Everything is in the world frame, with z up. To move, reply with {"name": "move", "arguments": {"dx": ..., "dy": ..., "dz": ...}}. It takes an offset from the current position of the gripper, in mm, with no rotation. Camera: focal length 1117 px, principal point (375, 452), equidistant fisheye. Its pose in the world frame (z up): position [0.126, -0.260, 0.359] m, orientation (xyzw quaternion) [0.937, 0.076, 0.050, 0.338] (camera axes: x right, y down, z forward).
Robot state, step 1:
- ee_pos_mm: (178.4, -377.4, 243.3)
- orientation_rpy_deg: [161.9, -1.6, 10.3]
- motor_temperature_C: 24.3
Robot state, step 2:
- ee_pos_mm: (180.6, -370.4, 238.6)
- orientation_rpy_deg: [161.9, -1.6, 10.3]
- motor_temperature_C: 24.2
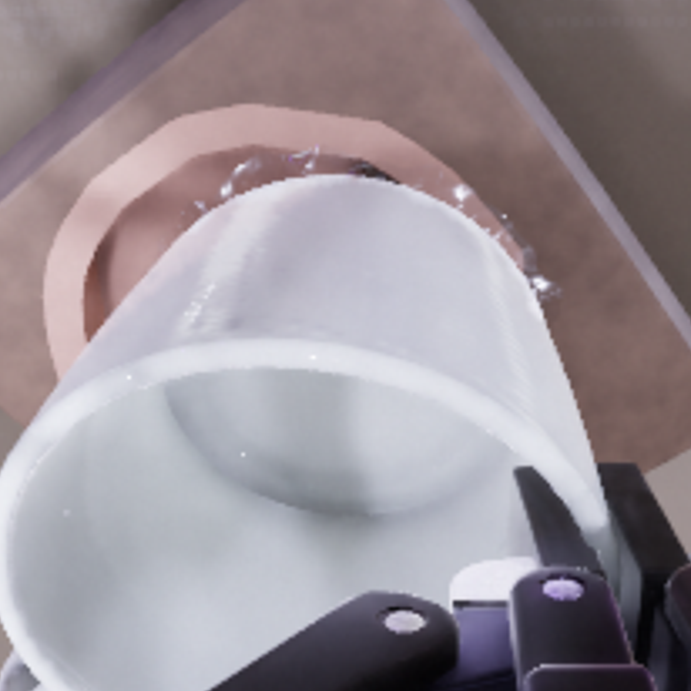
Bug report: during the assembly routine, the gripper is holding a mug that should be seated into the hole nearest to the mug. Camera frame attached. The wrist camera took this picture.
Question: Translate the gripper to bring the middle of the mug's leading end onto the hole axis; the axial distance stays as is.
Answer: {"name": "move", "arguments": {"dx": -11.3, "dy": -7.6, "dz": 0.0}}
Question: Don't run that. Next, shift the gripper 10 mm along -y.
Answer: {"name": "move", "arguments": {"dx": 0.0, "dy": -10.0, "dz": 0.0}}
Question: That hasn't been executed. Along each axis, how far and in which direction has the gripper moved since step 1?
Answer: (2.2, 7.0, -4.7)
